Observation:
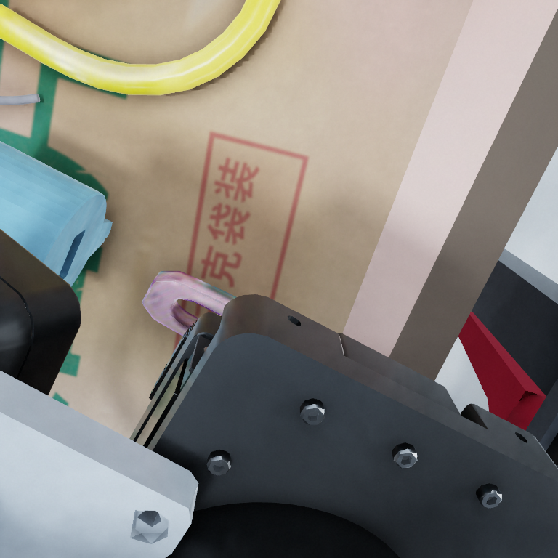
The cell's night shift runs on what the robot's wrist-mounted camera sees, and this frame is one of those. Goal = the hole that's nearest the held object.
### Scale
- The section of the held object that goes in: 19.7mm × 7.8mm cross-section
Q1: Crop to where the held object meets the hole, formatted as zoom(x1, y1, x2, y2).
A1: zoom(10, 160, 270, 420)
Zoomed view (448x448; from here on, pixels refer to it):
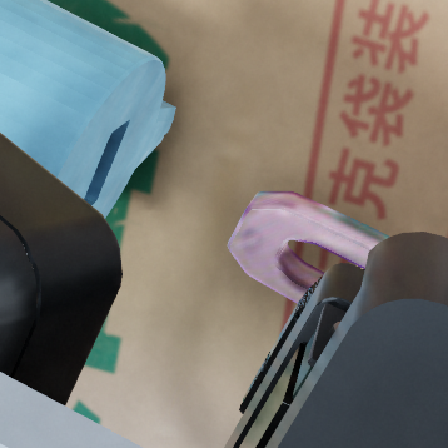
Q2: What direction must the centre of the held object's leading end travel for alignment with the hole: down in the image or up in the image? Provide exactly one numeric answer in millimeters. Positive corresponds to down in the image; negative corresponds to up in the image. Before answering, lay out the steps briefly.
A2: Leading end at (241, 218), hole at (103, 168)
Gap along the axis ≈ 28.0 mm
Pushed straight in, it lands at (111, 153)
Its miss has a component of 17.0 px up in the image
Scale that way ≈ 5.16 px/mm
Offset = 17.0 / 5.16 = 3.3 mm
Final answer: +3.3
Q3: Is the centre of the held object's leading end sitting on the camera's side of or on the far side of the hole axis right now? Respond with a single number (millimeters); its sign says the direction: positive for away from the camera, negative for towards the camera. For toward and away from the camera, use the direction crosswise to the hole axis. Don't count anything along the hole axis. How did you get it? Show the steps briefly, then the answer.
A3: Leading end at (241, 218), hole at (103, 168)
Gap along the axis ≈ 28.0 mm
Pushed straight in, it lands at (111, 153)
Its miss has a component of 0.7 px towards the camera
Scale that way ≈ 1.34 px/mm
Offset = 0.7 / 1.34 = 0.5 mm
Final answer: -0.5
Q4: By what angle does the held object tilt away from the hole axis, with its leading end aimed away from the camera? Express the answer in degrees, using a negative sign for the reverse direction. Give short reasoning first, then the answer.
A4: If it were straight, the held object would be seen about 85° from end-on
It's seen about 87° from end-on
Its tail end leans 87 - 85 = 2° away from the camera, so its leading end points towards the camera
Final answer: -2
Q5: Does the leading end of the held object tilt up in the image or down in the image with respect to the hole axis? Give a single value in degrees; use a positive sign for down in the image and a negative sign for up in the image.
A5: -1
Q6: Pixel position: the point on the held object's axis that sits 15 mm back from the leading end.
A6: (308, 253)
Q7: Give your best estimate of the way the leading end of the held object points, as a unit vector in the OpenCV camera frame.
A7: [-0.87, -0.47, -0.15]
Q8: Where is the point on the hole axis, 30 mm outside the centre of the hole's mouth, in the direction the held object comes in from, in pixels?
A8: (243, 237)
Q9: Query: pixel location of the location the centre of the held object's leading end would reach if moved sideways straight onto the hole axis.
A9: (234, 233)
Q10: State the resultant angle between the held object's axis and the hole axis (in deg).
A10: 2 degrees
